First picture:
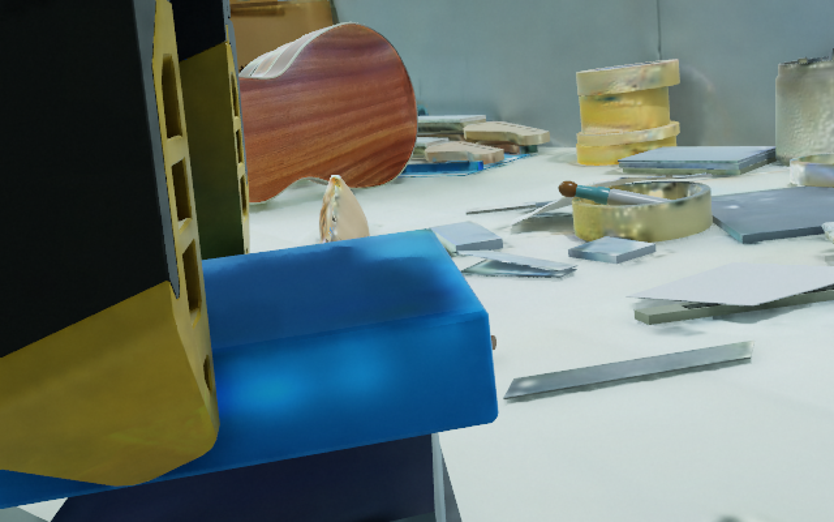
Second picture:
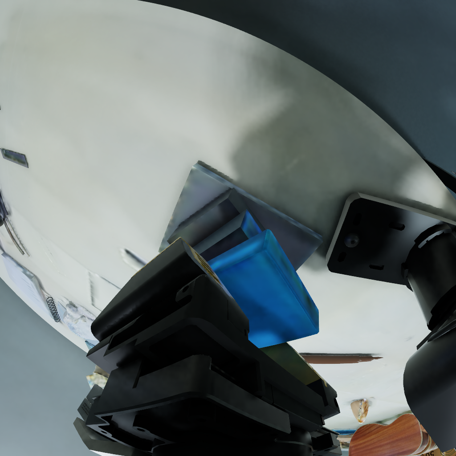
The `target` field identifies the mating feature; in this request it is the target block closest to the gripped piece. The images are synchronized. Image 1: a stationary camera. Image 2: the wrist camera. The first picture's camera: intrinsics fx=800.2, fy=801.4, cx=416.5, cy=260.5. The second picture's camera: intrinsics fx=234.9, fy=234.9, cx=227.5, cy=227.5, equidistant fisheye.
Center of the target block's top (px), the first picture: (260, 456)
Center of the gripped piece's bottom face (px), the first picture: (208, 395)
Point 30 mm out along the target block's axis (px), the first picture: (231, 306)
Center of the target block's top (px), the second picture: (228, 287)
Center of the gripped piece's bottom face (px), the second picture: (233, 299)
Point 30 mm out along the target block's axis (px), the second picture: (217, 320)
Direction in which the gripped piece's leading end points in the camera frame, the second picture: [0.25, -0.50, 0.83]
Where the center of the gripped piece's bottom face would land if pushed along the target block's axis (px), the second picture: (237, 285)
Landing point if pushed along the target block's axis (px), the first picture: (221, 460)
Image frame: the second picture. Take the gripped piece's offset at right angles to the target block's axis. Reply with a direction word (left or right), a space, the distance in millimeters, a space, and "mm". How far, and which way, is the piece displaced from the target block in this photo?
right 5.9 mm
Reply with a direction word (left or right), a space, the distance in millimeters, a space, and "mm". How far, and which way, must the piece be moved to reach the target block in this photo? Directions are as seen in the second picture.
left 5.9 mm
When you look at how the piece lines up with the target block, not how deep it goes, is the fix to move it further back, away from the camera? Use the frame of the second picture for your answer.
Yes
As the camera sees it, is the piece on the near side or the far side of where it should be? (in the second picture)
the near side
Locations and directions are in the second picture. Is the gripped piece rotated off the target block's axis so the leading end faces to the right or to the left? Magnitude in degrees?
1.1° right
